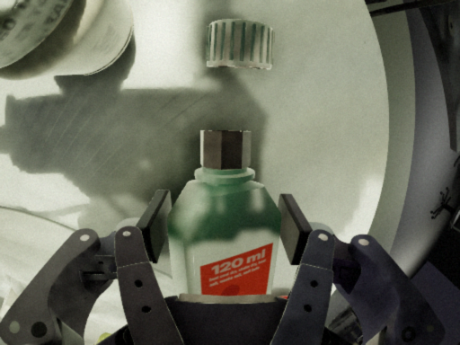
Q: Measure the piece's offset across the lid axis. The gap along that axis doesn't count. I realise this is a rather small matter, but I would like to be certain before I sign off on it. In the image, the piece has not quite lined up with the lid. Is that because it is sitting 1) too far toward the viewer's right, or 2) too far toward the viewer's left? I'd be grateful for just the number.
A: 2
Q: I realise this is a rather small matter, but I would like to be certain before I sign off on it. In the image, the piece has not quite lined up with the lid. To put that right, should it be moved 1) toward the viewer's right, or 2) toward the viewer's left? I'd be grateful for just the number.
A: 1
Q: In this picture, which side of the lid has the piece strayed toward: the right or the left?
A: It has strayed toward the left.
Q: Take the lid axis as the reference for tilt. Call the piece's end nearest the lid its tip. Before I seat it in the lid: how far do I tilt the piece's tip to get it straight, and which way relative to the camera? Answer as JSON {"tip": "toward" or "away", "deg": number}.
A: {"tip": "toward", "deg": 14}
